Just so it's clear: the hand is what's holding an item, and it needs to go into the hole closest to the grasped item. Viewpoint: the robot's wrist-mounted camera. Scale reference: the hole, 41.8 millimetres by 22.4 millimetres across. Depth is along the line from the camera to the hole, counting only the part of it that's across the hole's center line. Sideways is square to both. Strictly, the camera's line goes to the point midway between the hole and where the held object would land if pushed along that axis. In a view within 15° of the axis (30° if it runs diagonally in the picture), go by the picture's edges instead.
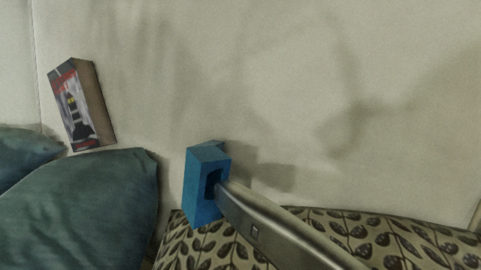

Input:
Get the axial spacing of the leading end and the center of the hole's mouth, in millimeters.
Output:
2

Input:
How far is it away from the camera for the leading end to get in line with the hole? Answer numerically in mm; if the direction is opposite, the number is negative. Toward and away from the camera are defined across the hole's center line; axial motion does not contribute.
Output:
-5

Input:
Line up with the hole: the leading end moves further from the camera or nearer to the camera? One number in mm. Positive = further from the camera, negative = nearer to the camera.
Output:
-5

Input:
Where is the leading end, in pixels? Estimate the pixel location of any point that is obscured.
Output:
x=217, y=188

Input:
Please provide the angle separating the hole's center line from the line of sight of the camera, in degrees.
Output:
46.0

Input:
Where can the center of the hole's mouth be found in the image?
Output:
x=213, y=185

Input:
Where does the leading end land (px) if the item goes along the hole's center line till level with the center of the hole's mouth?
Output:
x=216, y=187

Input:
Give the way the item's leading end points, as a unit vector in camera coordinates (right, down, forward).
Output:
[-0.66, -0.26, 0.70]

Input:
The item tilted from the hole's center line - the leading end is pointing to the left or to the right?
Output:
left

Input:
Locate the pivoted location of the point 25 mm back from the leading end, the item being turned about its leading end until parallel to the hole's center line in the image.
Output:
x=228, y=201
